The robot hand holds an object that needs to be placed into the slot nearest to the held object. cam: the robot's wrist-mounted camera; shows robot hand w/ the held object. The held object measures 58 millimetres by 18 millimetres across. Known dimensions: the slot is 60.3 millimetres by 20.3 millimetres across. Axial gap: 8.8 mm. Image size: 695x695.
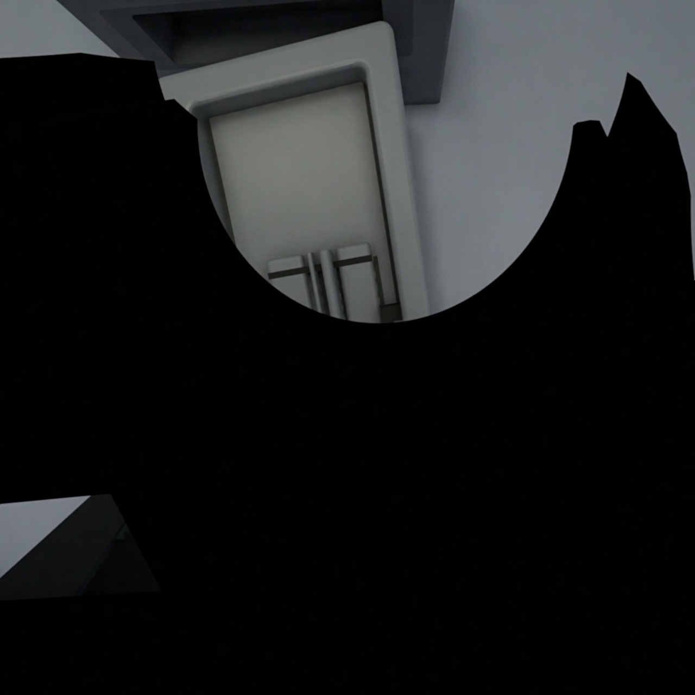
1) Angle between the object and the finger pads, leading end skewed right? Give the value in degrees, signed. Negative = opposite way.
0
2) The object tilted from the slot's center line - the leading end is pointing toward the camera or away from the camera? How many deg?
toward, 3°
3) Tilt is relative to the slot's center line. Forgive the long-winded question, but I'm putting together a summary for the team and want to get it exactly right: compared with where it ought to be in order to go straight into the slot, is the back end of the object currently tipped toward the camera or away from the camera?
Away
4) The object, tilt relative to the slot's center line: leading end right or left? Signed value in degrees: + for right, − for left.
-12
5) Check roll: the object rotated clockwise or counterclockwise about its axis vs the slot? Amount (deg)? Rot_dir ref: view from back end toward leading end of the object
clockwise, 1°
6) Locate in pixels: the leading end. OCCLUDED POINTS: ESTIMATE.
(276, 66)
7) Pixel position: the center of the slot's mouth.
(264, 34)
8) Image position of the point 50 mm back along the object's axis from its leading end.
(313, 267)
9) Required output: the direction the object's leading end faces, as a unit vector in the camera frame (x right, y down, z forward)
[-0.17, -0.97, -0.17]
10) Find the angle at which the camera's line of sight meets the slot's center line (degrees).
59°
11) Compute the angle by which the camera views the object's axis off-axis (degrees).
66°
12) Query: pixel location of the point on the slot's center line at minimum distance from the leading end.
(264, 71)
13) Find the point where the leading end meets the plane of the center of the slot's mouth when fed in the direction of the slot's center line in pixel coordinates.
(276, 28)
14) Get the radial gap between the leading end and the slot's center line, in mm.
4 mm
